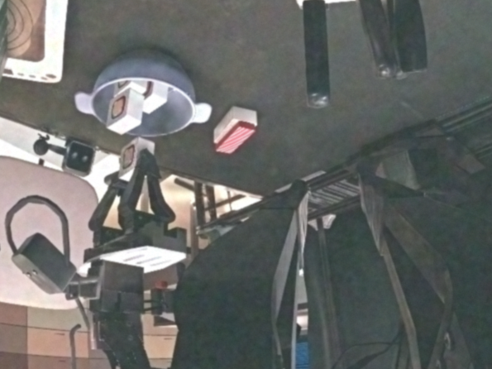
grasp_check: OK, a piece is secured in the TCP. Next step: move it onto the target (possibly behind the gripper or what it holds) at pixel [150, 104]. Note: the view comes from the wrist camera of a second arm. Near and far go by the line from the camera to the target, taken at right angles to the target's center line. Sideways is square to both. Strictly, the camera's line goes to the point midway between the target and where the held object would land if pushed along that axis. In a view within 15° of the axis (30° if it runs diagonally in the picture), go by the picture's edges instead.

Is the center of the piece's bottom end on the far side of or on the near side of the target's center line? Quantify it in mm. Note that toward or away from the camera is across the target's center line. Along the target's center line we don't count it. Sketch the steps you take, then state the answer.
Leading end at (138, 144), target at (150, 104)
Gap along the axis ≈ 48.6 mm
Pushed straight on, it lands at (142, 106)
Its miss has a component of 2.9 px to the far side
Scale that way ≈ 0.47 px/mm
Offset = 2.9 / 0.47 = 6.2 mm
Answer: Far side, 6.2 mm
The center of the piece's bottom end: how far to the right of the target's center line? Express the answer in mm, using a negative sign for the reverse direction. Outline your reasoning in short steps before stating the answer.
Leading end at (138, 144), target at (150, 104)
Gap along the axis ≈ 48.6 mm
Pushed straight on, it lands at (142, 106)
Its miss has a component of 7.7 px left
Scale that way ≈ 0.85 px/mm
Offset = 7.7 / 0.85 = 9.1 mm
Answer: -9.1
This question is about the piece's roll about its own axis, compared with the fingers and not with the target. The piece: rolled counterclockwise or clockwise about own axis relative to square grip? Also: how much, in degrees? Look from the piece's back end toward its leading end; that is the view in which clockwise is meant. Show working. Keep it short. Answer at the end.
Across its leading end, its midline runs from (129, 141) to (145, 147)
Square in the fingers, that would run from (130, 141) to (145, 147)
So it's rolled about 1° counterclockwise
Answer: Counterclockwise, 1 degree
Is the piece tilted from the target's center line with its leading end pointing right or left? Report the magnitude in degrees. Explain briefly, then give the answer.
Leading end at (138, 144)
20 mm back along its center line: (136, 161)
If it were straight, that would be at (136, 161)
The difference has a component of 0.2 px left
At about 0.91 px/mm, that's 0.2 / 0.91 = 0.2 mm
Its back end leans asin(0.2 / 20) = 1° that way, so its leading end points right
Answer: Right, 1 degree
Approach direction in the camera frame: [-0.12, -0.89, 0.43]
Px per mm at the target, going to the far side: 0.5
